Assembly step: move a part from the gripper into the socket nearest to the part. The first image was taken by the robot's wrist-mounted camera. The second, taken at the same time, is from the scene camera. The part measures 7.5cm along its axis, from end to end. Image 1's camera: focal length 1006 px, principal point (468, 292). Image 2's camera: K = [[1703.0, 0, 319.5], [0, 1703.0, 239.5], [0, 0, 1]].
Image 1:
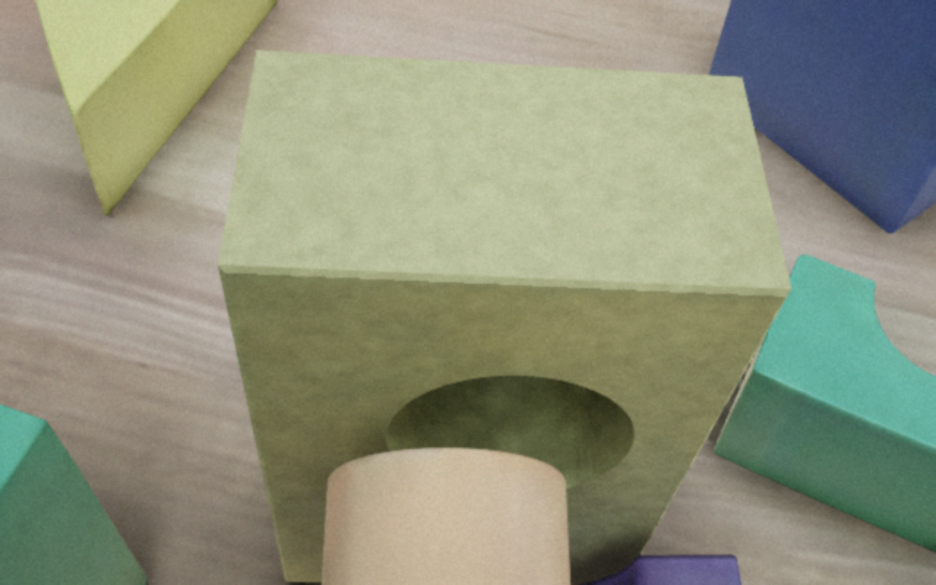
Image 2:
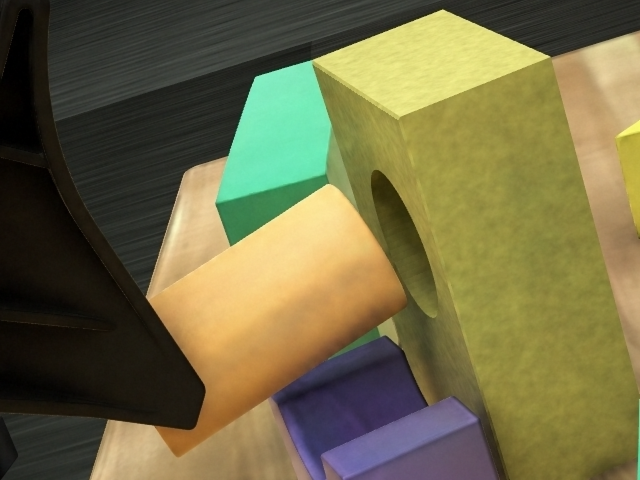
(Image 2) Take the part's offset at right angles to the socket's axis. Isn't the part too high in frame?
Yes

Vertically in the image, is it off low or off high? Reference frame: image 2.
High

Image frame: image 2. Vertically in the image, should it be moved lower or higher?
Lower

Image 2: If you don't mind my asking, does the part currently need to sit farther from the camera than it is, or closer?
closer

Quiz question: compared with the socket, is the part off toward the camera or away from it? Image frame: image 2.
Away from it

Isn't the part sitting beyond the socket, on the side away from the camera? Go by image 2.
Yes

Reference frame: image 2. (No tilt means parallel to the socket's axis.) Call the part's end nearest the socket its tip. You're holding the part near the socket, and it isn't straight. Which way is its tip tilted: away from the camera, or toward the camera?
toward

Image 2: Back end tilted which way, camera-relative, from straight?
Away from the camera.

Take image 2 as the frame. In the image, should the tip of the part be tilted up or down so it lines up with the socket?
down

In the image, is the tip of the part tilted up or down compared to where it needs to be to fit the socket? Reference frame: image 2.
up
